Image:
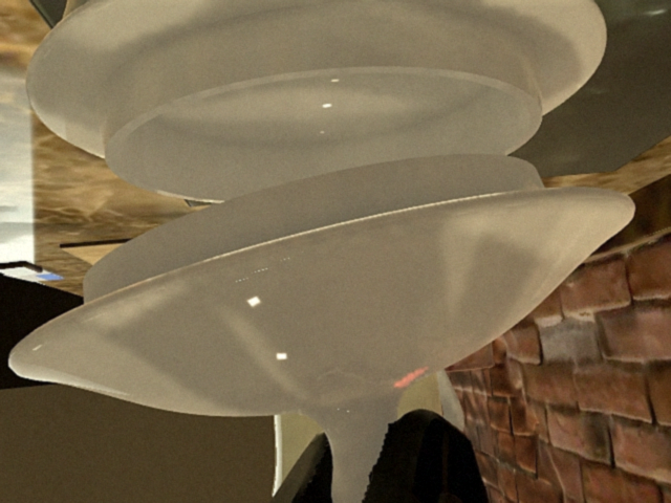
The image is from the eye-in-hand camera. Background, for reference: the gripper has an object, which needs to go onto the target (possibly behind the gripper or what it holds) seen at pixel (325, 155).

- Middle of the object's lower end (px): (316, 242)
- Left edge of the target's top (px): (114, 174)
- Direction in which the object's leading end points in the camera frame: [-0.24, -0.95, 0.19]
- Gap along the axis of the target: 16 mm
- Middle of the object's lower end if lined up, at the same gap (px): (334, 244)
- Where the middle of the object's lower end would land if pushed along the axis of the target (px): (307, 149)
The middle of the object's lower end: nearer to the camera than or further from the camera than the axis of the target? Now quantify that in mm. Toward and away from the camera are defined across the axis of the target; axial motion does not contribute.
Nearer, 4 mm
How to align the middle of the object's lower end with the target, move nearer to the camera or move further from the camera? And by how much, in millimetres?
Further, 4 mm
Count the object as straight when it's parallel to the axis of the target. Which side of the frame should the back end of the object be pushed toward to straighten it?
Left
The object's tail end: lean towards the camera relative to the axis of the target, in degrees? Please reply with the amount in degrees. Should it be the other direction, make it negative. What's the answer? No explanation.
2
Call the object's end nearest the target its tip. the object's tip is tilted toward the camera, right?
no
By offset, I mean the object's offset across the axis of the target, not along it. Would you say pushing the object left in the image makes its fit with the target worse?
Yes
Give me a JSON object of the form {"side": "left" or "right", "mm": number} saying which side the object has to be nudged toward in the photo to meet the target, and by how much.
{"side": "right", "mm": 3}
